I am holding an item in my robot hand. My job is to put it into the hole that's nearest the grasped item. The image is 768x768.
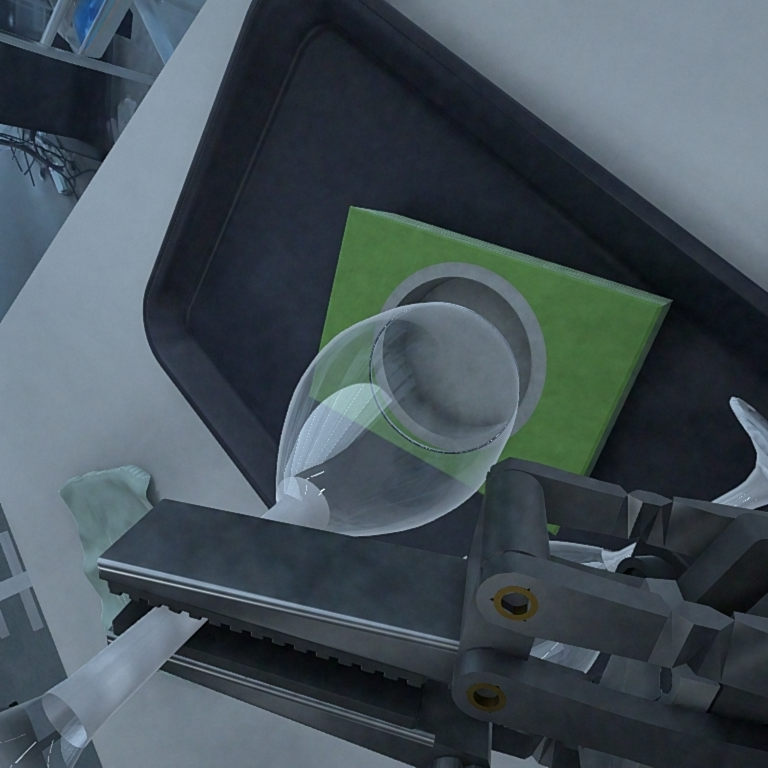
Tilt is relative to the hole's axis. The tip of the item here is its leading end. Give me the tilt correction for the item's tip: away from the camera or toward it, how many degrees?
Toward the camera, 4°

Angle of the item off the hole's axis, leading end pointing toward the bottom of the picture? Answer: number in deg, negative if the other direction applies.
-9

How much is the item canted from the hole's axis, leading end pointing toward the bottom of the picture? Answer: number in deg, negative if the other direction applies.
-9

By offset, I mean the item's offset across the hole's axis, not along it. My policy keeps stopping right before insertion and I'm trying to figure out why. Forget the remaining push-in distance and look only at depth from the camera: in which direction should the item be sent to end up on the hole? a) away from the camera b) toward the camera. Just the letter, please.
a

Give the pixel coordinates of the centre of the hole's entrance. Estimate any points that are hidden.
(450, 359)

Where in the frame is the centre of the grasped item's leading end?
(440, 380)

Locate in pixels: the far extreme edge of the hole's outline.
(387, 382)

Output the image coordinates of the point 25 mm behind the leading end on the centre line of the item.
(419, 399)

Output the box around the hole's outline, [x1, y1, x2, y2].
[382, 276, 531, 438]

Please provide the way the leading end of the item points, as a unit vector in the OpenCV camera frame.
[0.43, -0.31, 0.85]

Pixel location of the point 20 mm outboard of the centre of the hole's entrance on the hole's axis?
(431, 366)

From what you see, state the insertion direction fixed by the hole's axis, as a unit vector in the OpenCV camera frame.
[0.55, -0.18, 0.81]

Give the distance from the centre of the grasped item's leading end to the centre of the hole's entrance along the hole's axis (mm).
20.8

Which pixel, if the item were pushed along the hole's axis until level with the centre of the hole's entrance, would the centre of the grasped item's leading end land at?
(460, 373)
